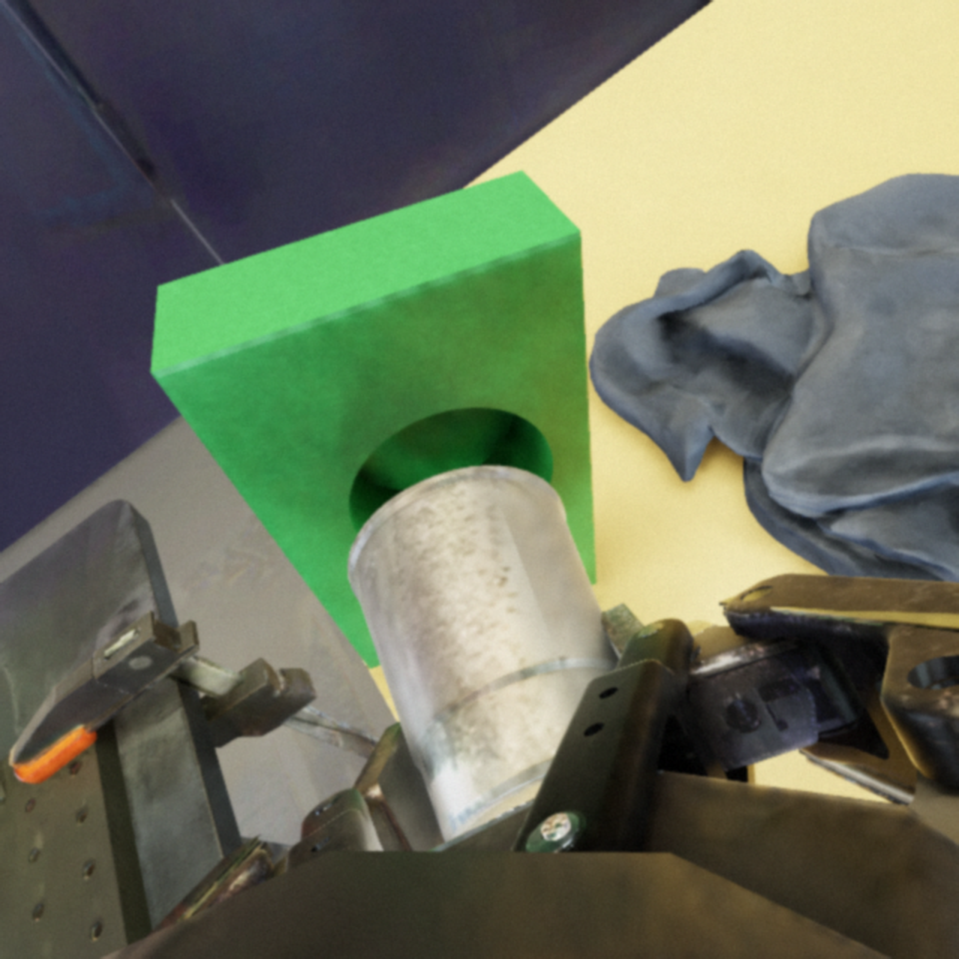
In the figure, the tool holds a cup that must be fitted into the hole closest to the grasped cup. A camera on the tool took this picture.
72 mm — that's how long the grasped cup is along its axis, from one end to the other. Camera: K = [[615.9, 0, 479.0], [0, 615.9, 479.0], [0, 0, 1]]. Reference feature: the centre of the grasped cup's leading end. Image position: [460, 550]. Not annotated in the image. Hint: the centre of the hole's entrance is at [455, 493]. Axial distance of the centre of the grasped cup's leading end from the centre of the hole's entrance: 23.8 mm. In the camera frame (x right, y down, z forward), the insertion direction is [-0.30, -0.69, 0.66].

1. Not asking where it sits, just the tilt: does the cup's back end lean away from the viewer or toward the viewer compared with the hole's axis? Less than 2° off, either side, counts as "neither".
neither
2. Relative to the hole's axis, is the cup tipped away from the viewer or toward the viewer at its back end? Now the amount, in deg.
1° toward
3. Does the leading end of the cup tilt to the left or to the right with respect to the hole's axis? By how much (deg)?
1° left
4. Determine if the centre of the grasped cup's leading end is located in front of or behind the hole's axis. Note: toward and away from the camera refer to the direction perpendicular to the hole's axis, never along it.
in front
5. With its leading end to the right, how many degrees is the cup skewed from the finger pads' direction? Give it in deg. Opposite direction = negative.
1
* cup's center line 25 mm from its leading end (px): [487, 622]
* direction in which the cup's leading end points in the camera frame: [-0.31, -0.68, 0.66]
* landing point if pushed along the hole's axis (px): [438, 491]
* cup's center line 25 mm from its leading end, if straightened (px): [486, 623]
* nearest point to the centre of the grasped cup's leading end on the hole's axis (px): [477, 551]
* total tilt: 1°
